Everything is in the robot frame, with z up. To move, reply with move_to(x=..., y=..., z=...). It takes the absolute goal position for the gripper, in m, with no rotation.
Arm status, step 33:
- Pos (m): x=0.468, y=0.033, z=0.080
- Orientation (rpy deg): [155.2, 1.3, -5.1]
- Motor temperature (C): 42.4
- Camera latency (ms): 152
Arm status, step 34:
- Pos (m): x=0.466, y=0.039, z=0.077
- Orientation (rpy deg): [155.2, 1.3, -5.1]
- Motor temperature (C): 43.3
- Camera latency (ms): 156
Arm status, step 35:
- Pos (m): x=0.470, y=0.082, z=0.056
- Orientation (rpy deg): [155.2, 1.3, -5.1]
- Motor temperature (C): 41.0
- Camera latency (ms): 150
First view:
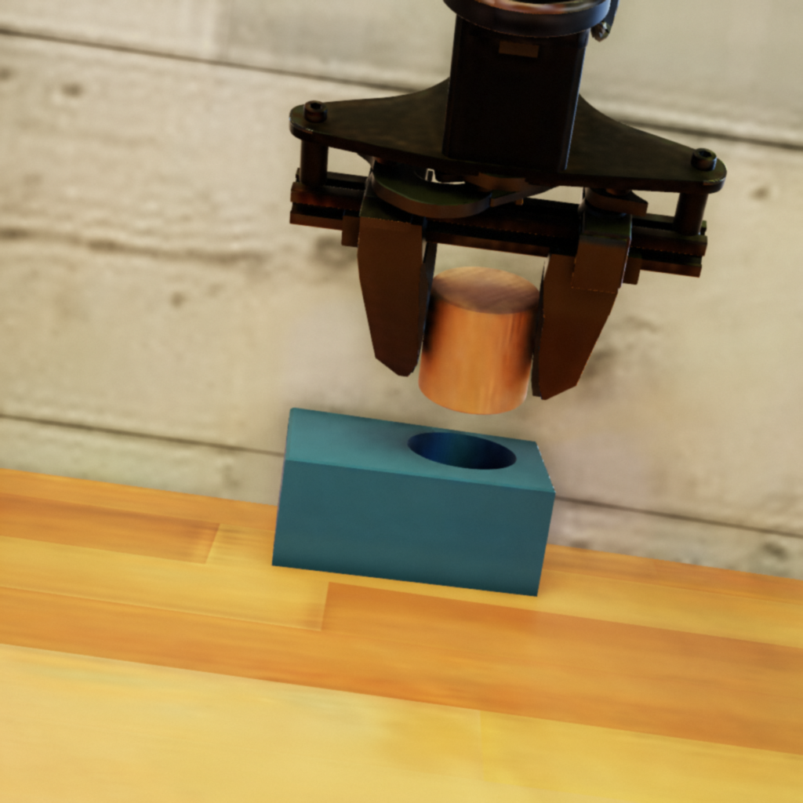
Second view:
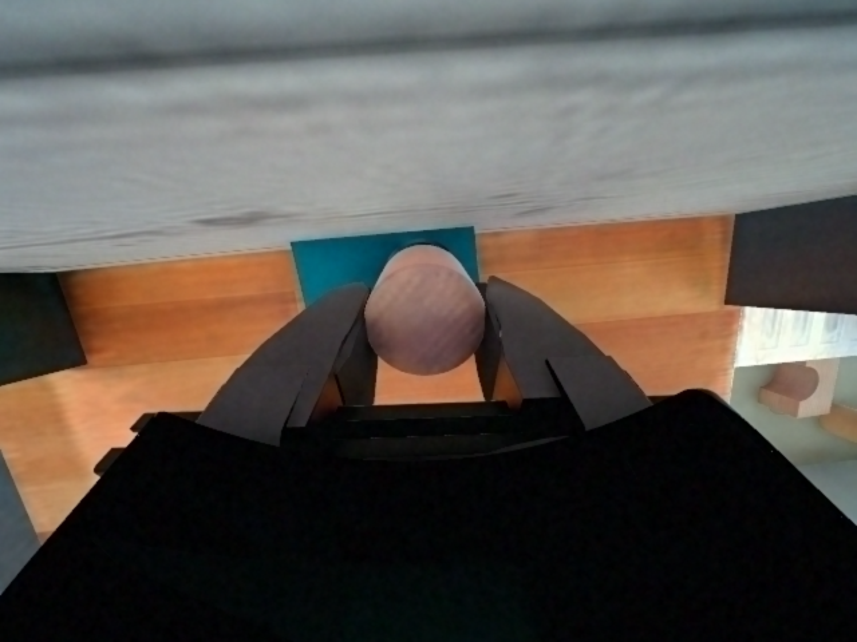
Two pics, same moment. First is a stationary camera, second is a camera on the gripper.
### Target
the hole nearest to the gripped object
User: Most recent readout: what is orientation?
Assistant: [155.2, 1.3, -5.1]

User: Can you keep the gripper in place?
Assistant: move_to(x=0.470, y=0.082, z=0.056)
